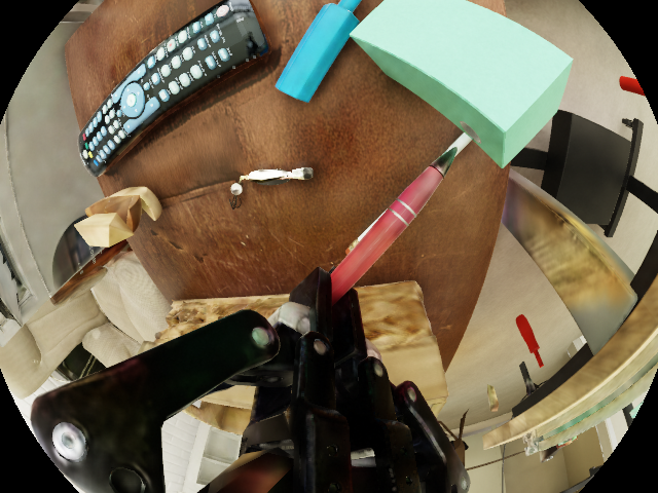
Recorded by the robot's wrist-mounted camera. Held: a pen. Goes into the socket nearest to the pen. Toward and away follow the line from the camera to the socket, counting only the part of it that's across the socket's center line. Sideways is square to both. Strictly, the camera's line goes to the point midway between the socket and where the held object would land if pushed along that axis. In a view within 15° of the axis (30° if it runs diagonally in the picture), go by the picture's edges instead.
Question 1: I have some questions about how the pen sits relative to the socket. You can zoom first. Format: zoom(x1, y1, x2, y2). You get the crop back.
zoom(370, 90, 490, 210)
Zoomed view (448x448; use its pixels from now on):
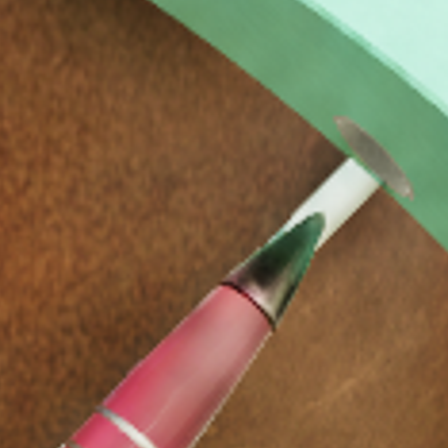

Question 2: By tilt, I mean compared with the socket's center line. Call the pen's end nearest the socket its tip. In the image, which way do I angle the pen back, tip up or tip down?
Tip down

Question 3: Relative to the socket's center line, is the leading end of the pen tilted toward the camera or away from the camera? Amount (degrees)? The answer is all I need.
Away, 18 deg

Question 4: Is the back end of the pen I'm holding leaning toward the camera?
Yes.

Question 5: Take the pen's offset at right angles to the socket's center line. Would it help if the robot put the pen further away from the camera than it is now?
Yes

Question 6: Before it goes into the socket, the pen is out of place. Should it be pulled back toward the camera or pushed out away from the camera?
Pushed out
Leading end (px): [325, 210]
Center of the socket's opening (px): [374, 156]
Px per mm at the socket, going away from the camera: 1.8
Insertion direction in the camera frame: [0.62, -0.61, -0.49]
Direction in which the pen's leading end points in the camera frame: [0.64, -0.74, -0.20]
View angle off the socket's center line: 76 deg
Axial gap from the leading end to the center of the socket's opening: 10.4 mm
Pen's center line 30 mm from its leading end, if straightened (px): [153, 378]
